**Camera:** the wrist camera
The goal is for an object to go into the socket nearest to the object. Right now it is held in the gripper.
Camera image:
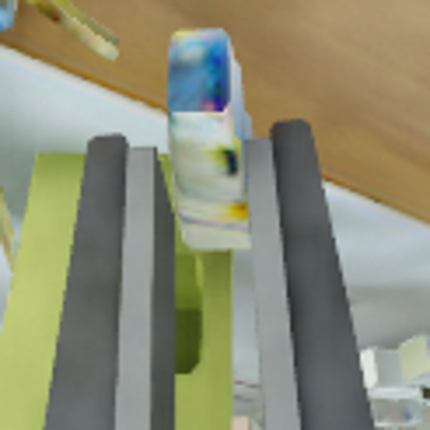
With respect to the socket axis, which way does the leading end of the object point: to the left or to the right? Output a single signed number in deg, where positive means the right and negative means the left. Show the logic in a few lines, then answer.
Leading end at (220, 206)
30 mm back along its center line: (199, 72)
If it were straight, that would be at (216, 69)
The difference has a component of 17.6 px to the left
At about 10.16 px/mm, that's 17.6 / 10.16 = 1.7 mm
Its tail end leans asin(1.7 / 30) = 3° that way, so its leading end points to the right
Final answer: 3
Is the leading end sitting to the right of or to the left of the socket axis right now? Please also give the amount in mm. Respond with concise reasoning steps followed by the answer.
Leading end at (220, 206), socket at (153, 310)
Gap along the axis ≈ 19.5 mm
Pushed straight in, it lands at (222, 267)
Its miss has a component of 73.4 px to the right
Scale that way ≈ 7.12 px/mm
Offset = 73.4 / 7.12 = 10.3 mm
Final answer: Right, 10.3 mm
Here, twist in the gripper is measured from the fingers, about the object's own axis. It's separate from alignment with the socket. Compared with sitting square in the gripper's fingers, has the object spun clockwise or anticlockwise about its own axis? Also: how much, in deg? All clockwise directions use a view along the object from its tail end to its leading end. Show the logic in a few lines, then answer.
Across its leading end, its midline runs from (185, 207) to (256, 205)
Square in the fingers, that would run from (185, 209) to (256, 203)
So it's rolled about 3° clockwise
Final answer: Clockwise, 3°
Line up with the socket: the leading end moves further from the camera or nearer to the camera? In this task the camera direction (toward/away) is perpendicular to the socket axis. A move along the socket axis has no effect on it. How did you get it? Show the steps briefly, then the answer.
Leading end at (220, 206), socket at (153, 310)
Gap along the axis ≈ 19.5 mm
Pushed straight in, it lands at (222, 267)
Its miss has a component of 31.9 px further from the camera
Scale that way ≈ 7.21 px/mm
Offset = 31.9 / 7.21 = 4.4 mm
Final answer: Nearer
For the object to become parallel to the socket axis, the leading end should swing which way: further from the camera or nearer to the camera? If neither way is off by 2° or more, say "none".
none
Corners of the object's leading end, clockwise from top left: (186, 165), (255, 163), (258, 250), (183, 252)
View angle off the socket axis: 20°
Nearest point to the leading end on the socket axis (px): (141, 253)
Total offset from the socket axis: 11.2 mm
